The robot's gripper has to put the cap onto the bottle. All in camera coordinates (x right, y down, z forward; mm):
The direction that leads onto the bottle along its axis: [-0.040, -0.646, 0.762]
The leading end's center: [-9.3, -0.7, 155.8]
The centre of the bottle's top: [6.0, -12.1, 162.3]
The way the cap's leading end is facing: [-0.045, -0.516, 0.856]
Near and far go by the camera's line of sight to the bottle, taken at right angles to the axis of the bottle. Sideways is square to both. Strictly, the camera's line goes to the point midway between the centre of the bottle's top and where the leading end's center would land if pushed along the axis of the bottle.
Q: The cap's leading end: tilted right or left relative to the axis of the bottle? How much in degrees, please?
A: Left, 0.6°

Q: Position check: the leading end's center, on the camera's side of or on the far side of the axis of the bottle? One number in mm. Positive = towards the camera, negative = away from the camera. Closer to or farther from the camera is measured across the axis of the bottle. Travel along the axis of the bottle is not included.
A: -3.9

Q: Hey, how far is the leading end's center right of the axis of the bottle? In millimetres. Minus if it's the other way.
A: -15.9

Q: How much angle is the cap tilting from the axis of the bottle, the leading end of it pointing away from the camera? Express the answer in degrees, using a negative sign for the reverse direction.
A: 9.2
